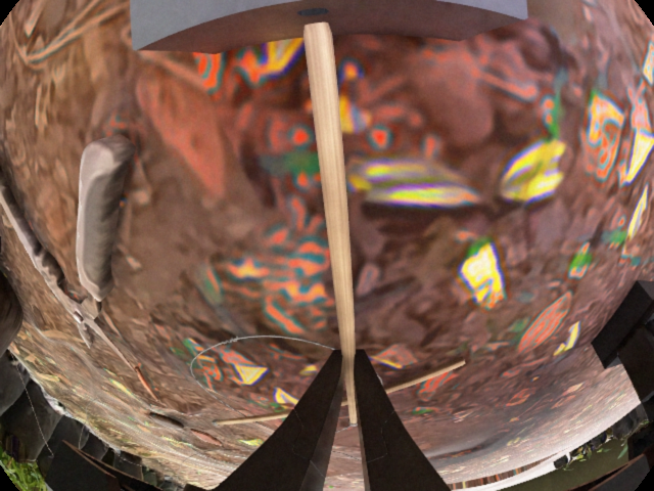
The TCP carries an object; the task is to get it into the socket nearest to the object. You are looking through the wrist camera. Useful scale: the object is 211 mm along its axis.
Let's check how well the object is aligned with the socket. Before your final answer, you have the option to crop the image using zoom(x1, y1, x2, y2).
zoom(210, 0, 380, 170)
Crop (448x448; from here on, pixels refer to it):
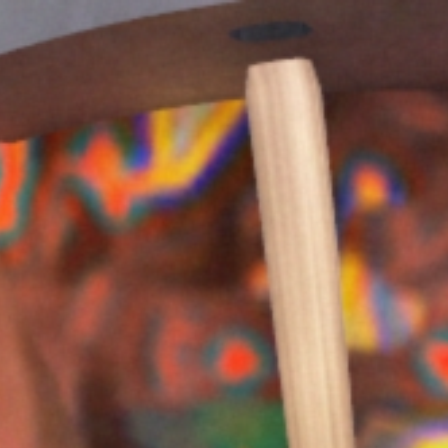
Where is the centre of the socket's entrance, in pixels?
(270, 31)
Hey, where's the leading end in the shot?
(280, 64)
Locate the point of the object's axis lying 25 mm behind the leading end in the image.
(315, 383)
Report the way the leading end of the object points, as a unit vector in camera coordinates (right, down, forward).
[-0.10, -0.79, -0.60]
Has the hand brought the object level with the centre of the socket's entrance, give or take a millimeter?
No
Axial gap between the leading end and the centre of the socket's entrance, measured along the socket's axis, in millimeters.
3.1 mm
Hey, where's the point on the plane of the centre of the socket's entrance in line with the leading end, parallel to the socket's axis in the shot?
(278, 26)
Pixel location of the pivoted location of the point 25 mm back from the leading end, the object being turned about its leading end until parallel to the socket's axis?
(301, 390)
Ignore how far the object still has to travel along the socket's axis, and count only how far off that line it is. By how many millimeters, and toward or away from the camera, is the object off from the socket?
1.5 mm toward the camera.
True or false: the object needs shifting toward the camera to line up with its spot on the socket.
False
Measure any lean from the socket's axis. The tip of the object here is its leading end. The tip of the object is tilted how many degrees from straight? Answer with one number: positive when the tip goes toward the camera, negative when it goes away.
+4°
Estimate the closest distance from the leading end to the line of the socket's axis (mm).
1.6 mm
